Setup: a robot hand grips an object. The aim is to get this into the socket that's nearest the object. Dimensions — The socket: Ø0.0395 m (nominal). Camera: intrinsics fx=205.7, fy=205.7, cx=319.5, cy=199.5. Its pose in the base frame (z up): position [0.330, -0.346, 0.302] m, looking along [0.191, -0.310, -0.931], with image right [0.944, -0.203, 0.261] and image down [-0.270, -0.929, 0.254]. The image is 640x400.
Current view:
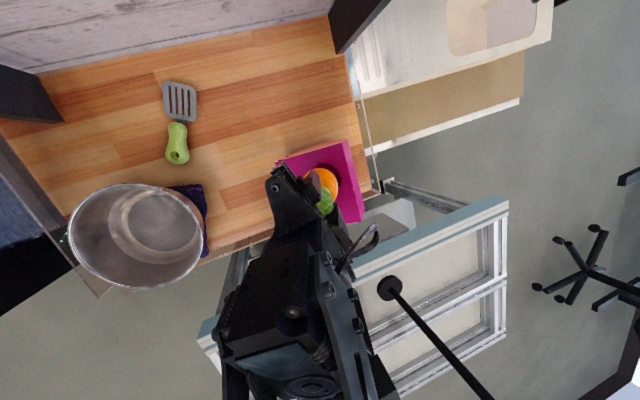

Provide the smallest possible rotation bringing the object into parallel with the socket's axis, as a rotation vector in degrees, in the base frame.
[-9, -11, -6]
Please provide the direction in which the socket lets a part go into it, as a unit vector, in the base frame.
[0.53, 0.00, -0.85]
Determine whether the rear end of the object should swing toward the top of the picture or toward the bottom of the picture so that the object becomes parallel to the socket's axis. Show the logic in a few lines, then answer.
Leading end at (319, 184)
30 mm back along its center line: (318, 198)
If it were straight, that would be at (311, 193)
The difference has a component of 4.4 px toward the bottom of the picture
At about 1.0 px/mm, that's 4.4 / 1.0 = 4.4 mm
Its rear end leans asin(4.4 / 30) = 8° that way, so its leading end points toward the top of the picture
So: up
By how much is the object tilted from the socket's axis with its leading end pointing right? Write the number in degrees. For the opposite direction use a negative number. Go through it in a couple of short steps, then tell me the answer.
Leading end at (319, 184)
30 mm back along its center line: (318, 198)
If it were straight, that would be at (311, 193)
The difference has a component of 7.0 px right
At about 1.03 px/mm, that's 7.0 / 1.03 = 6.8 mm
Its rear end leans asin(6.8 / 30) = 13° that way, so its leading end points left
So: -13
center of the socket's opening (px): (324, 180)
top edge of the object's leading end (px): (319, 167)
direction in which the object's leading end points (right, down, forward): [0.05, -0.50, 0.86]
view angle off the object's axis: 26°
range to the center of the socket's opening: 23.3 cm
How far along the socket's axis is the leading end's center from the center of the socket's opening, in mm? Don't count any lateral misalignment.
Hard to tell from this far: probably 9 to 33 mm. A closer look would help.
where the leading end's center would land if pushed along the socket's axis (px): (323, 180)
